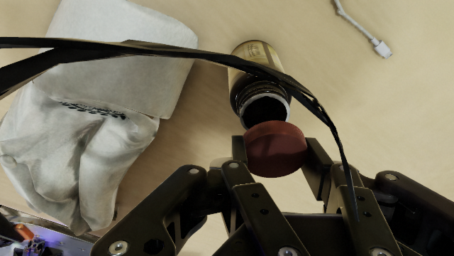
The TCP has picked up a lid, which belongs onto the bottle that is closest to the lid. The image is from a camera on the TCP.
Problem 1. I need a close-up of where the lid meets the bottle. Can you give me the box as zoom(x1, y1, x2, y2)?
zoom(200, 70, 320, 190)
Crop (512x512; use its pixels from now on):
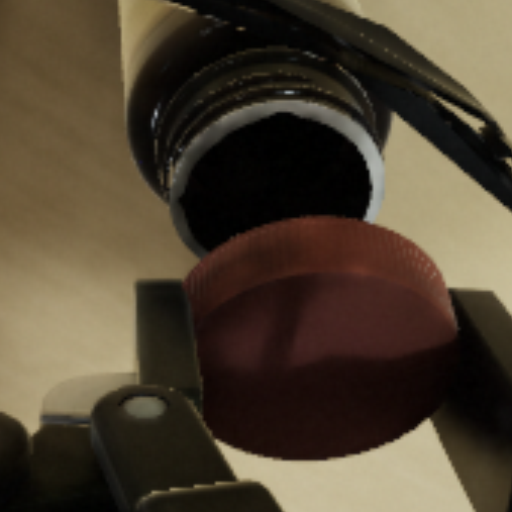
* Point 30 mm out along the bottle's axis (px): (305, 319)
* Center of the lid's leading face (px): (307, 320)

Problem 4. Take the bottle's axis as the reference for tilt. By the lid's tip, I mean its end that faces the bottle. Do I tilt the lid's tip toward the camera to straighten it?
No.

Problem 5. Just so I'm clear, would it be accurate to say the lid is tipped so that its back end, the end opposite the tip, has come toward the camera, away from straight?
No

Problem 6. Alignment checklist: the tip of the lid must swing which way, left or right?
left

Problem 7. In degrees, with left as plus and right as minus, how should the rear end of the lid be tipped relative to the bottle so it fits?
-3°
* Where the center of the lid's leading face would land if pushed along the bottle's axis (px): (286, 228)

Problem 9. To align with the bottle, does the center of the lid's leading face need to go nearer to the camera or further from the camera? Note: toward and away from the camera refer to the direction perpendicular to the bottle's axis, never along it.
Nearer

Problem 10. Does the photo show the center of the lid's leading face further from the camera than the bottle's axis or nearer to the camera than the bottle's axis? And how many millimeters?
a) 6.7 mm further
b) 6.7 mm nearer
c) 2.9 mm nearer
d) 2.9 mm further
a
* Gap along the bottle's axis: 23.0 mm
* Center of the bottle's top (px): (277, 197)
